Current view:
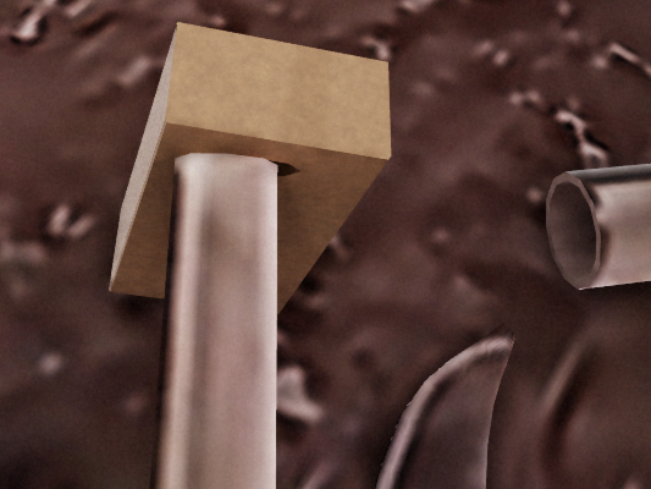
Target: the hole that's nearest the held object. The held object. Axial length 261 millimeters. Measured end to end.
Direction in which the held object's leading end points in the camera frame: [-0.02, -0.79, 0.61]
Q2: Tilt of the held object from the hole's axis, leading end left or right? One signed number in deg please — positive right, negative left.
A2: -2
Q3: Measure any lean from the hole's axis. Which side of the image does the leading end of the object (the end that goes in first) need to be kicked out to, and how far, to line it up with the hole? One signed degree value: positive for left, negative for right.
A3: -2°
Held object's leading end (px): [226, 161]
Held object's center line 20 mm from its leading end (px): [220, 300]
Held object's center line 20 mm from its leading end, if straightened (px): [215, 301]
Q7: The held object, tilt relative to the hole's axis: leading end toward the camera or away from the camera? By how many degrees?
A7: 1 degree away
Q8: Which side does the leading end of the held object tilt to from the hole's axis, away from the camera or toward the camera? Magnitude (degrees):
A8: 1 degree away
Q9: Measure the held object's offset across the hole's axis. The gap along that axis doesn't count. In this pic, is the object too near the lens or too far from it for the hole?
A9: Too near
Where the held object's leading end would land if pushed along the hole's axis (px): [226, 157]
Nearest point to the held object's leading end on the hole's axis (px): [247, 170]
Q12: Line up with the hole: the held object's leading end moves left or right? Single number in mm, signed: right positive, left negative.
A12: 3
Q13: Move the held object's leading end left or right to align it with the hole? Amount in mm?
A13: 3 mm right
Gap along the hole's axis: 1 mm
